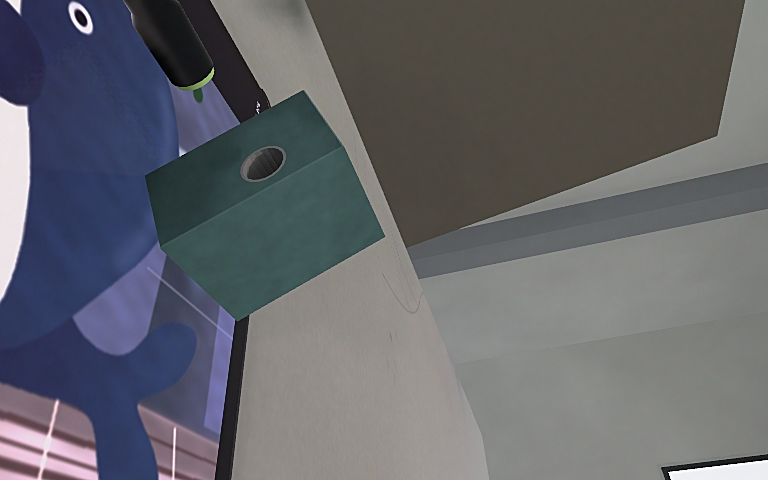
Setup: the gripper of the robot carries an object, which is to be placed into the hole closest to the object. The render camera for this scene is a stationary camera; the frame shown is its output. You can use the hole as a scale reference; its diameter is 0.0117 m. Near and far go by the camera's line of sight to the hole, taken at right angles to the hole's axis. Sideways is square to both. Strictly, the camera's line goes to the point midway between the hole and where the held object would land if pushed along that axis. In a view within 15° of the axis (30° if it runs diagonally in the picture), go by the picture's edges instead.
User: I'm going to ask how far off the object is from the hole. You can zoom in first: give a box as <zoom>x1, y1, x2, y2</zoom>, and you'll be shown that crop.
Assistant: <zoom>100, 0, 400, 300</zoom>
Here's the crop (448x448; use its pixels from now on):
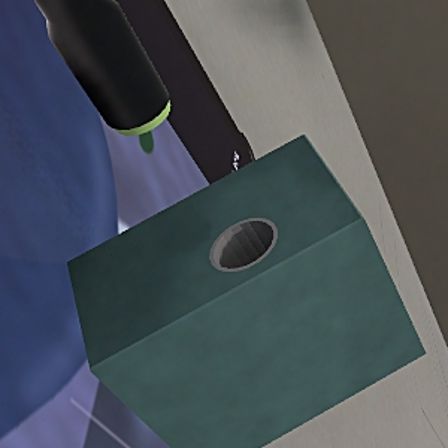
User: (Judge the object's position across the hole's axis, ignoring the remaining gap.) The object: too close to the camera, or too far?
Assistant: Too close
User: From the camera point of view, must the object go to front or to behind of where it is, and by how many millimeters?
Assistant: To behind, 10.3 mm
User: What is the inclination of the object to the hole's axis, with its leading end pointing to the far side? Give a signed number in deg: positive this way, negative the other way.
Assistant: 6
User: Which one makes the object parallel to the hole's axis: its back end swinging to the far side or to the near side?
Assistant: far side
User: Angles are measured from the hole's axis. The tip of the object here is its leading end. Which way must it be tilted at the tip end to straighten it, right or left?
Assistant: right
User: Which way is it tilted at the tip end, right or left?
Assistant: left
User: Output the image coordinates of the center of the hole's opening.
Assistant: [243, 244]
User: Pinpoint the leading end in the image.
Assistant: [141, 114]
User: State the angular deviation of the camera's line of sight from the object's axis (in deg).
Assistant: 59°
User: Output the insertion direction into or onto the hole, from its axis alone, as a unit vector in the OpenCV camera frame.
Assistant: [0.27, 0.58, 0.76]
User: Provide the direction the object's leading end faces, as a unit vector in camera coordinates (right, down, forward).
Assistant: [0.19, 0.54, 0.82]
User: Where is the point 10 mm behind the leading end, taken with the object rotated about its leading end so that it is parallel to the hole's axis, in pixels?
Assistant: [98, 50]
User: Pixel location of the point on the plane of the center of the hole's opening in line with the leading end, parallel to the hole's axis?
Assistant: [253, 280]
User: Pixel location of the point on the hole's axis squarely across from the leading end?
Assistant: [136, 79]
